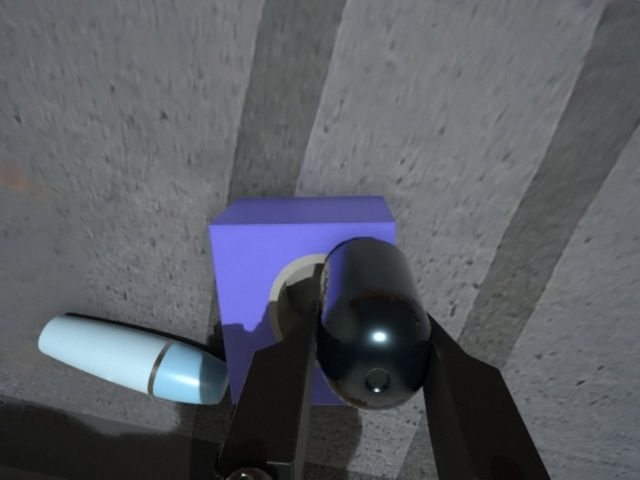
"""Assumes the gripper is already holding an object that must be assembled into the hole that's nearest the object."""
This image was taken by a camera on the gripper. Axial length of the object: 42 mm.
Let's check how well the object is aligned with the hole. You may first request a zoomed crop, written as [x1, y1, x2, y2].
[260, 120, 570, 430]
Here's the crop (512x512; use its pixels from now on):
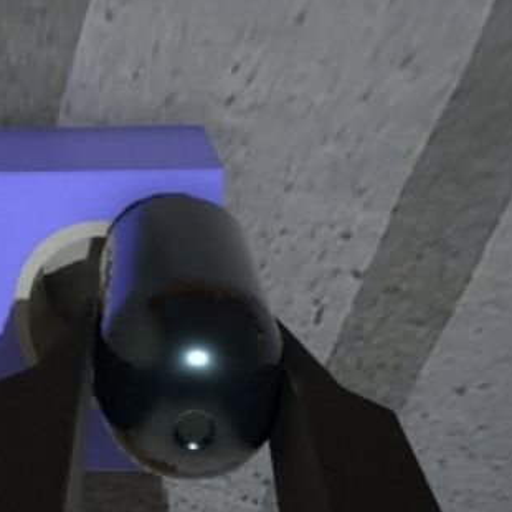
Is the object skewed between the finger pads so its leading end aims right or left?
left
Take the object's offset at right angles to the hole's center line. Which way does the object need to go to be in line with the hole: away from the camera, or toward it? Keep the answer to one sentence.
It needs to go away from the camera.
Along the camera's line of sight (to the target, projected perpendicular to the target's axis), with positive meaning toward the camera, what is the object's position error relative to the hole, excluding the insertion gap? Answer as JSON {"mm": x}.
{"mm": 13.3}
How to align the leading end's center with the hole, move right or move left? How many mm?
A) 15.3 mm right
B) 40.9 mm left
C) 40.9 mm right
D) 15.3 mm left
D
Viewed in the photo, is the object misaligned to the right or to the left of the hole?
Right
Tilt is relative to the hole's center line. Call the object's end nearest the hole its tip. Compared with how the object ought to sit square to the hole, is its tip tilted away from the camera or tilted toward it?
Toward it
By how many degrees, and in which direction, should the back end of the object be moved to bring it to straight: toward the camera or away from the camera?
5°, toward the camera
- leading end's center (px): [176, 278]
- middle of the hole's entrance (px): [105, 320]
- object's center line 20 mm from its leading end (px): [183, 338]
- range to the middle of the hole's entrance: 14.1 cm
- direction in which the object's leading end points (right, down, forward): [0.05, -0.41, 0.91]
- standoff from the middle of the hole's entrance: 6.1 mm
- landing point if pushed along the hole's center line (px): [174, 265]
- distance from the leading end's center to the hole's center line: 20.3 mm
